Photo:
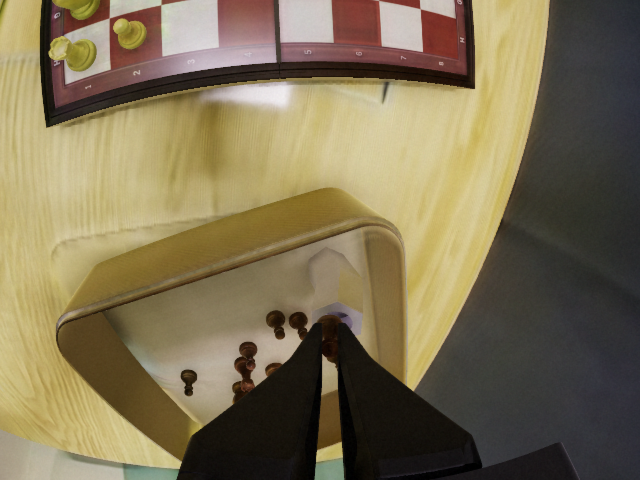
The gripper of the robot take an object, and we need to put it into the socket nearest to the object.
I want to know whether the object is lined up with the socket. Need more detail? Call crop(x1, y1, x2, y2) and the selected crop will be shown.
crop(280, 270, 410, 400)
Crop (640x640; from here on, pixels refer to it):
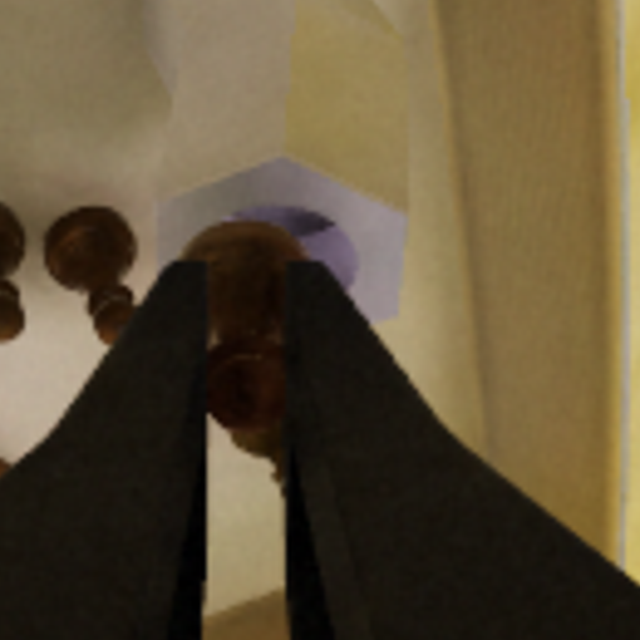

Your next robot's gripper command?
Tilt the object's back end 4° to the left and 12° further from the camera, pivoting on its leading end. Shift the object 3.1 mm to the right and 7.8 mm further from the camera. Then push it straight in.
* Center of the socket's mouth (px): (279, 262)
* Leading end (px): (244, 278)
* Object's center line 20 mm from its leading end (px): (243, 414)
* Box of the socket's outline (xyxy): [200, 205, 357, 316]
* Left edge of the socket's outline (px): (200, 255)
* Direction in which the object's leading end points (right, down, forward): [0.03, -0.27, 0.96]
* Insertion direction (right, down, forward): [0.11, -0.47, 0.88]
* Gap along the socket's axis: 10.5 mm
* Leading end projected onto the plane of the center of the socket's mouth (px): (253, 202)
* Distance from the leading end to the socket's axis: 8.4 mm
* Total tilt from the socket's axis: 13°
